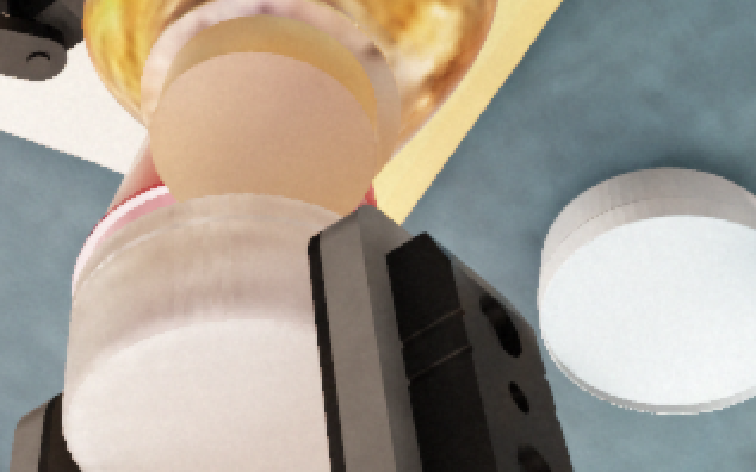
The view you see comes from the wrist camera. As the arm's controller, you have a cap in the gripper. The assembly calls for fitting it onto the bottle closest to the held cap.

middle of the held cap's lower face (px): x=237, y=306
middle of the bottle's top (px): x=262, y=150
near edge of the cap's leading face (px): x=260, y=192
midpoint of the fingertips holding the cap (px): x=242, y=392
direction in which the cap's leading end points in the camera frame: [-0.02, -0.59, 0.81]
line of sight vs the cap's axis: 52 degrees
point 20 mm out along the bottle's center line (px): x=246, y=247
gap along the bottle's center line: 0.030 m
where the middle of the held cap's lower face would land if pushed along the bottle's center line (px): x=263, y=151
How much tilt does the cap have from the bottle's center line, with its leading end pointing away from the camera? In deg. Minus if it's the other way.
-7
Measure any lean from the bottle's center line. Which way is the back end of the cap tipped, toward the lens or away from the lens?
Away from the lens
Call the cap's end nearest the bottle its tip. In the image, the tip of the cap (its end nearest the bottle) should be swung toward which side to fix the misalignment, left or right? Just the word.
right
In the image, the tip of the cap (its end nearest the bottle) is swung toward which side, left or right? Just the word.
left
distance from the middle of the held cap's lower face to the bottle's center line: 0.000 m
